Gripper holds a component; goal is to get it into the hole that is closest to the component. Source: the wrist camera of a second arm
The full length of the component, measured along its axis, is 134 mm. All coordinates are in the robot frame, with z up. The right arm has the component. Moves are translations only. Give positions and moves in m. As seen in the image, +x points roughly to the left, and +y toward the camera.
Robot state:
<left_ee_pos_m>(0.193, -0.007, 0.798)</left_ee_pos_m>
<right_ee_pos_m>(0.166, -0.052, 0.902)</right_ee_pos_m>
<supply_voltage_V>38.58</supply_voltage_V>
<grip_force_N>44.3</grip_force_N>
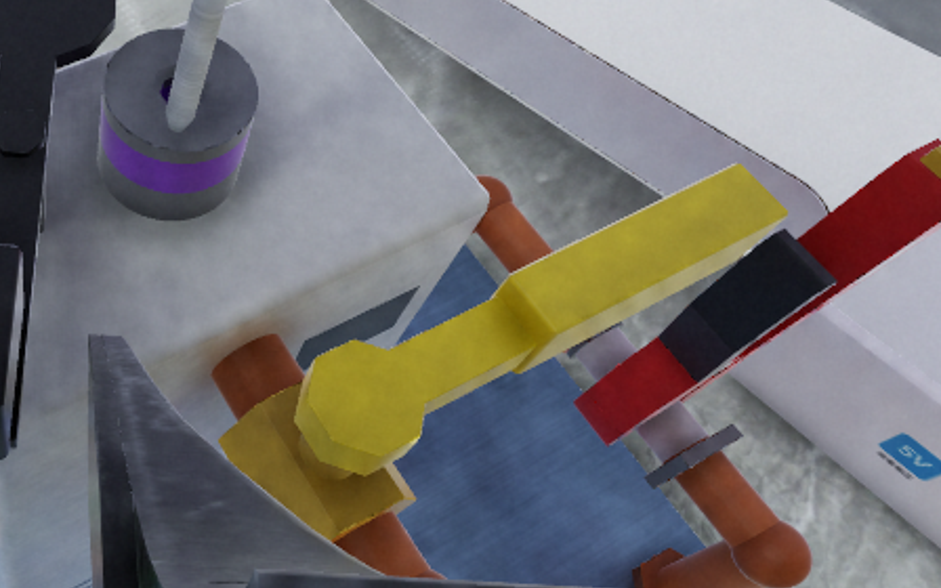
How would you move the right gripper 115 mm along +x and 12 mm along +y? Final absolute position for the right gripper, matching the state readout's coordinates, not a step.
(0.281, -0.040, 0.902)
